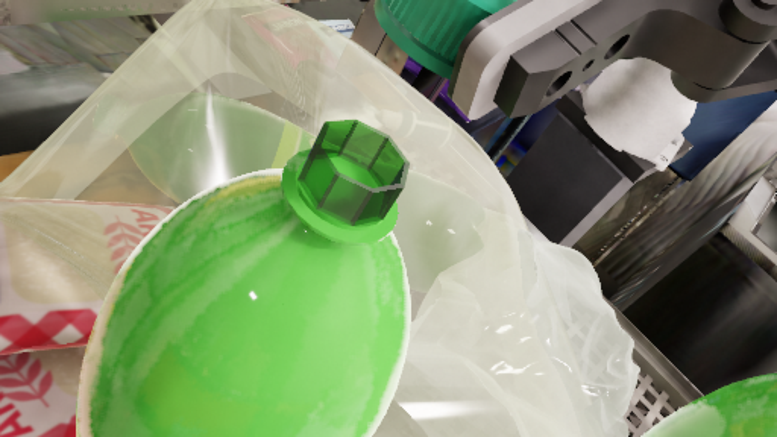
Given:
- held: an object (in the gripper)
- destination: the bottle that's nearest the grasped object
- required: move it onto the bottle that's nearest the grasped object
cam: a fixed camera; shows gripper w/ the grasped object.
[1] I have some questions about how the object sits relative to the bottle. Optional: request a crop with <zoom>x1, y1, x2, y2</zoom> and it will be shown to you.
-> <zoom>230, 0, 550, 320</zoom>
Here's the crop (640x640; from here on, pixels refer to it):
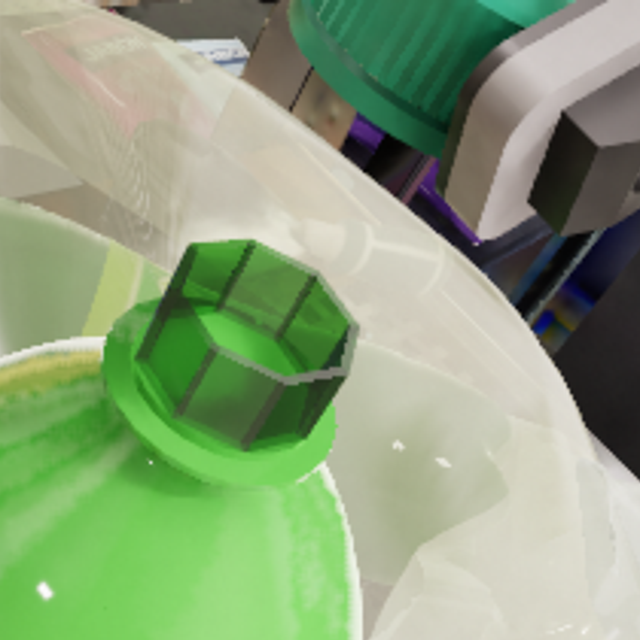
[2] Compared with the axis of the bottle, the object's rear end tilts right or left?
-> Right
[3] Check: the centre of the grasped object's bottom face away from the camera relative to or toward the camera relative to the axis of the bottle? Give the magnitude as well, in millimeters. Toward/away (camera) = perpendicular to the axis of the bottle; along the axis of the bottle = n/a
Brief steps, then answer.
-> Leading end at (416, 75), bottle at (268, 307)
Gap along the axis ≈ 35.3 mm
Pushed straight on, it lands at (283, 301)
Its miss has a component of 12.9 px away from the camera
Scale that way ≈ 4.74 px/mm
Offset = 12.9 / 4.74 = 2.7 mm
Answer: 2.7 mm away
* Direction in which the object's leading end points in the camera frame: [-0.47, 0.63, 0.62]
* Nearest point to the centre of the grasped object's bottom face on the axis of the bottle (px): (401, 78)
